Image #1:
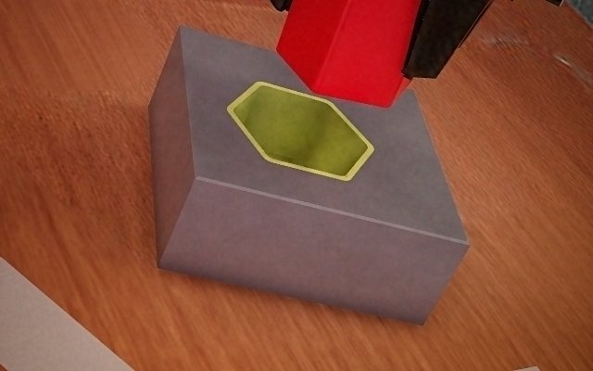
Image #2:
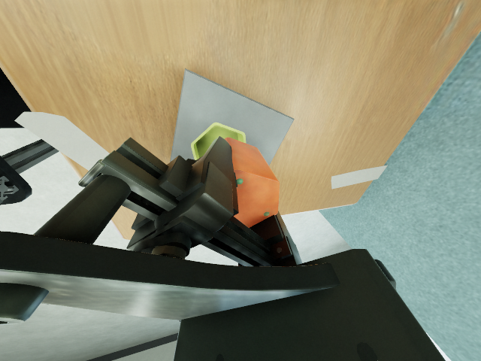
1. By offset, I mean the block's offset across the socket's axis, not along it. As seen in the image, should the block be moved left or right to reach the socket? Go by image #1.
Left

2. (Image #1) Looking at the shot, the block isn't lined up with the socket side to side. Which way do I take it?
Left

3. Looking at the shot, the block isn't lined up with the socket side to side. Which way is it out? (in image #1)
Right

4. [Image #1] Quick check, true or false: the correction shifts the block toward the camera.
True

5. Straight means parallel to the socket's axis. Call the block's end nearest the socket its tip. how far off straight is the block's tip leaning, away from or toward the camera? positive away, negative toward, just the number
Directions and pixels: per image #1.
+2°

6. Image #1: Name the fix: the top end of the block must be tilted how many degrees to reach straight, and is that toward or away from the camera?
2 degrees away from the camera

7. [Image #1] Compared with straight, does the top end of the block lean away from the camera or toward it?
toward

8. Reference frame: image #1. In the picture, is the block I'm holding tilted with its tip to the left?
No

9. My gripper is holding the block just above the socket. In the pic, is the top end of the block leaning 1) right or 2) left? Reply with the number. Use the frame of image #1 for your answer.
2

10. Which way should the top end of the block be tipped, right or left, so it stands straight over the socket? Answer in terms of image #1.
It should be tipped right.
